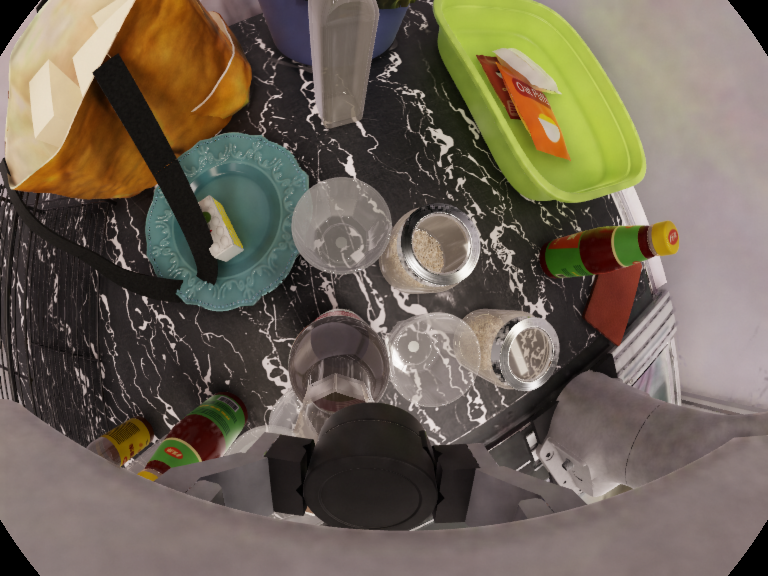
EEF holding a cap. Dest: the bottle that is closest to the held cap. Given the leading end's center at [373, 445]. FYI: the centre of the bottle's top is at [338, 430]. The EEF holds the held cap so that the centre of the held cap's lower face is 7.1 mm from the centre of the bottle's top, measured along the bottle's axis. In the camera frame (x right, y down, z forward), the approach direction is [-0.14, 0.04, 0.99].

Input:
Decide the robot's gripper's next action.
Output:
Swing the cap's tail end 9 degrees right and 12 degrees toward the camera, pivoting on its leading end. Move the cap 10.1 mm left and 3.5 mm toward the camera. Then push it straight on.

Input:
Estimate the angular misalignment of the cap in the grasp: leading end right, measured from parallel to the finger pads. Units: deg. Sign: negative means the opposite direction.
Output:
0
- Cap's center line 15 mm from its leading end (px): [371, 480]
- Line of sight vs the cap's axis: 40 degrees
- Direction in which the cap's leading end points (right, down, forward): [0.01, -0.19, 0.98]
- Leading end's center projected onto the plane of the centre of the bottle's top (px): [370, 436]
